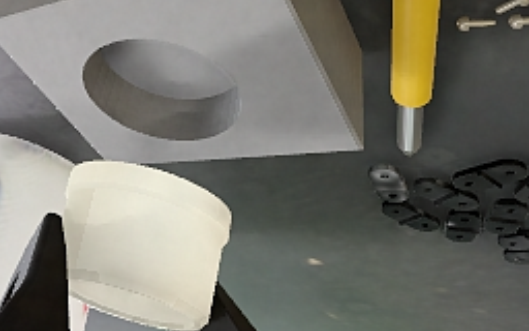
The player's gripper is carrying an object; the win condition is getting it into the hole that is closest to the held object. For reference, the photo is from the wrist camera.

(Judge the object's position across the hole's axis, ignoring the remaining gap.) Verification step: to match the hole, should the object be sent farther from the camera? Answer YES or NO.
NO

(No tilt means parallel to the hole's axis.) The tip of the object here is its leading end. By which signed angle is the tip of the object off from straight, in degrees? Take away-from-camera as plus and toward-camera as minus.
-7°

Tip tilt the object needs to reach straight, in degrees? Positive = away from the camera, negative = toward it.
+7°

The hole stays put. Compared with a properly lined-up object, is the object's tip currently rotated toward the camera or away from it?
The tip is rotated 7° toward the camera.

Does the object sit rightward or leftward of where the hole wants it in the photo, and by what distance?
Rightward, 3.5 mm

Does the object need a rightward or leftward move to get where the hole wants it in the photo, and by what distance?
Leftward, 3.5 mm

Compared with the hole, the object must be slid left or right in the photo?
Left
